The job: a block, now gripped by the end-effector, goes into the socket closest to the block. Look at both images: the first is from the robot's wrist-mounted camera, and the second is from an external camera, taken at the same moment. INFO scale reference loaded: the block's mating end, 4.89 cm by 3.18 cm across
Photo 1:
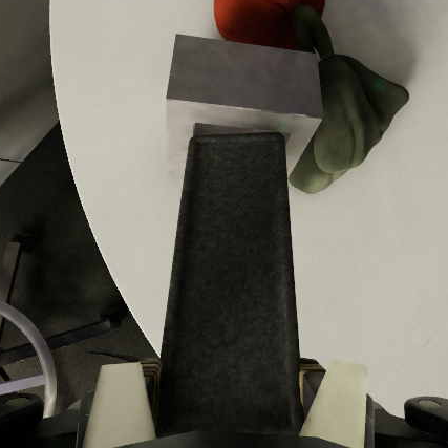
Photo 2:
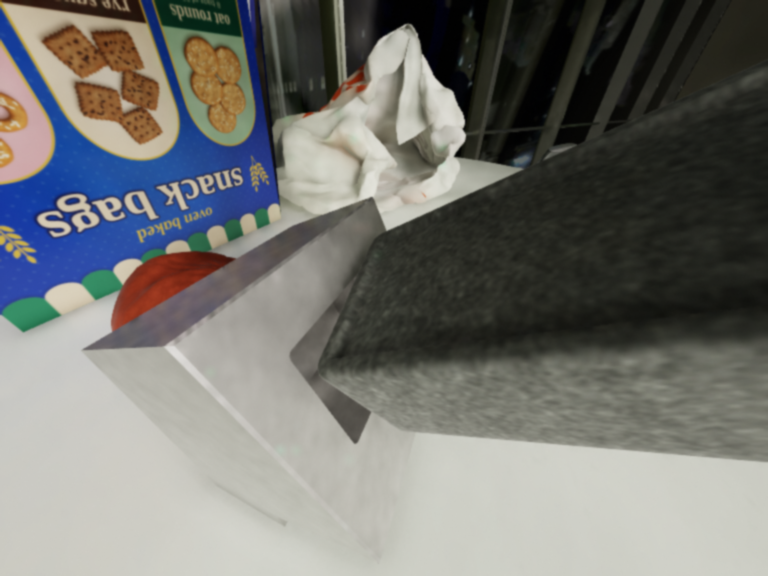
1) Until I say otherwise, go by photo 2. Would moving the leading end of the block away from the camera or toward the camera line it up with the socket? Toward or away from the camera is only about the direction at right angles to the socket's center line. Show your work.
Photo 2: leading end at [381, 324], socket at [368, 333]
Photo 1: leading end at [239, 151], socket at [238, 144]
Let g be the gap along the axis, d the offset away from photo 2's camera, and s the offset downward in photo 2
s ≈ -2.6 mm
In photo 2 it looks 3.8 mm out along the axis: 0.83 g + 0.56 d + 0.01 s = 3.8
In photo 1 it looks 0.5 mm across the axis (right is positive): 0.68 d - 0.73 s = 0.5
Solving: g = 6.0 mm, d = -2.1 mm
Answer: Away
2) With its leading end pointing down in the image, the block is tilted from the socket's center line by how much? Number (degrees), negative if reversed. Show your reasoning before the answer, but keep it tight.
Leading end at [381, 324]
50 mm back along its center line: [593, 282]
If it were straight, that would be at [596, 308]
The difference has a component of 25.0 px up in the image
At about 5.25 px/mm, that's 25.0 / 5.25 = 4.8 mm
Its rear end leans asin(4.8 / 50) = 6° that way, so its leading end points down in the image
Answer: 6
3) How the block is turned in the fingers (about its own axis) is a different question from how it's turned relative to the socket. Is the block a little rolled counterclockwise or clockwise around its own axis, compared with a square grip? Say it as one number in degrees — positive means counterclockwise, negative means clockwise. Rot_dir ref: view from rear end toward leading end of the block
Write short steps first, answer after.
Across its leading end, its midline runs from [357, 402] to [397, 271]
Square in the fingers, that would run from [351, 397] to [401, 276]
So it's rolled about 6° counterclockwise
Answer: 6
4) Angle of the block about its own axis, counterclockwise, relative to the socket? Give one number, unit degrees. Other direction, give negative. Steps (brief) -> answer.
Across its leading end, its midline runs from [357, 402] to [397, 271]
Matched to the socket, that would run from [343, 389] to [405, 282]
So it's rolled about 14° counterclockwise
Answer: 14
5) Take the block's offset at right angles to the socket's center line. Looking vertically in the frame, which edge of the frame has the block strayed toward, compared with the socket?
The top edge
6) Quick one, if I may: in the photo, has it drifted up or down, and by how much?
Up, 2.6 mm
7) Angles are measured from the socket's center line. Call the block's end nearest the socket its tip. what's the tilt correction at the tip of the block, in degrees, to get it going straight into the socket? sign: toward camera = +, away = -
+6°
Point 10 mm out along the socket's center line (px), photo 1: [238, 160]
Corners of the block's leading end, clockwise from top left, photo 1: [192, 133], [282, 130], [282, 167], [202, 169]
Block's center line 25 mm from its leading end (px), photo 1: [238, 190]
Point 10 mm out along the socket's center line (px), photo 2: [397, 332]
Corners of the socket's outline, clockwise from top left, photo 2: [378, 248], [410, 322], [355, 448], [287, 355]
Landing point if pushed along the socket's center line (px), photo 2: [364, 325]
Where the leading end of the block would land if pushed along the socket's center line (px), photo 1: [239, 141]
